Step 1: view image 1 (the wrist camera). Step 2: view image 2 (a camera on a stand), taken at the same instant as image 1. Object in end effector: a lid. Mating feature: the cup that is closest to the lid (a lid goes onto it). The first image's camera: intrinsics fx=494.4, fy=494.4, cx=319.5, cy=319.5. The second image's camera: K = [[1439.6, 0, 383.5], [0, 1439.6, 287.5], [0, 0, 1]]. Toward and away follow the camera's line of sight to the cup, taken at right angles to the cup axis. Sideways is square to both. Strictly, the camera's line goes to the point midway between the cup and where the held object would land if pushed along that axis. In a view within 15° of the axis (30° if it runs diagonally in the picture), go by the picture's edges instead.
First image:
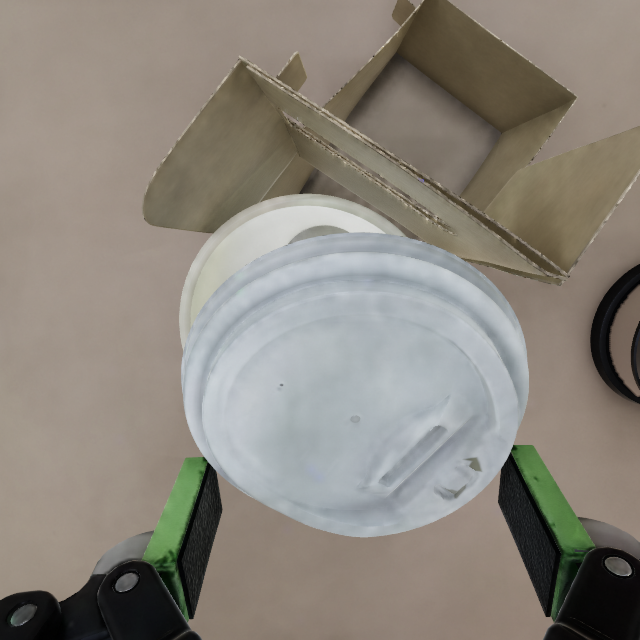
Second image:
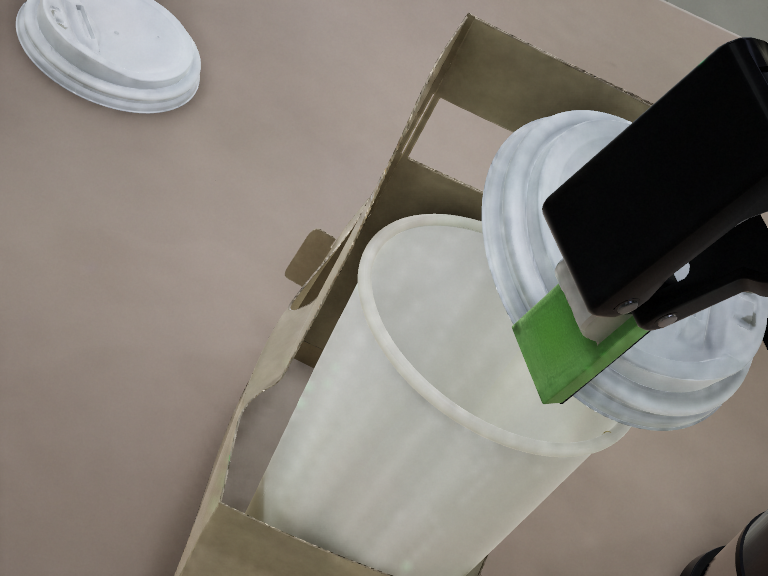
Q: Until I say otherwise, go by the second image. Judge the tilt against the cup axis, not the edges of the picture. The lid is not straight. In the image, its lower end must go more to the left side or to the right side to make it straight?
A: right
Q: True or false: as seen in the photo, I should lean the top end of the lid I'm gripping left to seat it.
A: True
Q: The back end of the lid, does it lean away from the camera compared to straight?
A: No
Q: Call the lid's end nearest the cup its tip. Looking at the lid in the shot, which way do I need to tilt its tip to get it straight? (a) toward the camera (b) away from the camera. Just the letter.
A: a
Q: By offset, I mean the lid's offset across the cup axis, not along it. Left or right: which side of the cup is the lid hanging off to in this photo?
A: right
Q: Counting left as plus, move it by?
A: 16 mm
